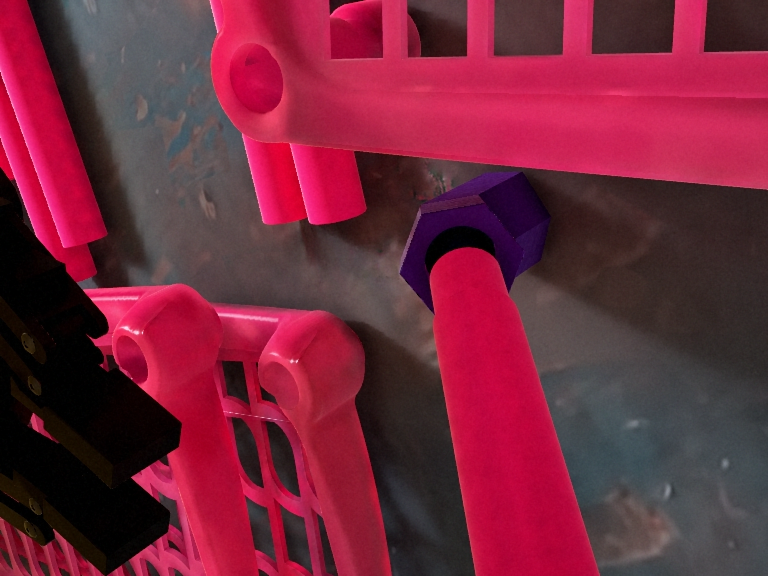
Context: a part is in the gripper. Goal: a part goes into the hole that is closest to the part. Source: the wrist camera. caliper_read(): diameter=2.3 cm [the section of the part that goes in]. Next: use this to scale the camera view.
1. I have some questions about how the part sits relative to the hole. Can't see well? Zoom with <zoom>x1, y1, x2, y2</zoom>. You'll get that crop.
<zoom>320, 190, 610, 480</zoom>
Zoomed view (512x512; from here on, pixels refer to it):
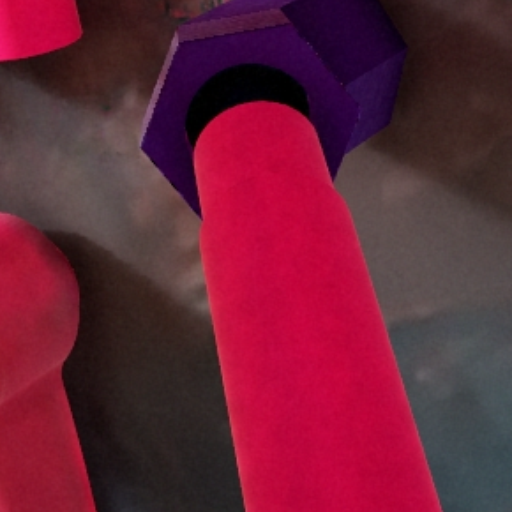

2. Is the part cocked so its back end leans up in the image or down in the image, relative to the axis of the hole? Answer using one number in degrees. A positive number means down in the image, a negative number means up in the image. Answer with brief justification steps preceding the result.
Leading end at (255, 152)
50 mm back along its center line: (299, 334)
If it were straight, that would be at (273, 209)
The difference has a component of 132.5 px down in the image
At about 6.39 px/mm, that's 132.5 / 6.39 = 20.7 mm
Its back end leans asin(20.7 / 50) = 24° that way, so its leading end points up in the image
So: 24
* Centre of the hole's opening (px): (250, 129)
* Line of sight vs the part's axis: 36 deg
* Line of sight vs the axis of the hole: 10 deg
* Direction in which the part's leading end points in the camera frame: [-0.06, -0.58, 0.82]

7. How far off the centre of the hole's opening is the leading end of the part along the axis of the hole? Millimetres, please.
Can't tell exactly from nearly end-on: roughly 0 to 26 mm. A look from the side would settle it.
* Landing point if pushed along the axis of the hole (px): (253, 145)
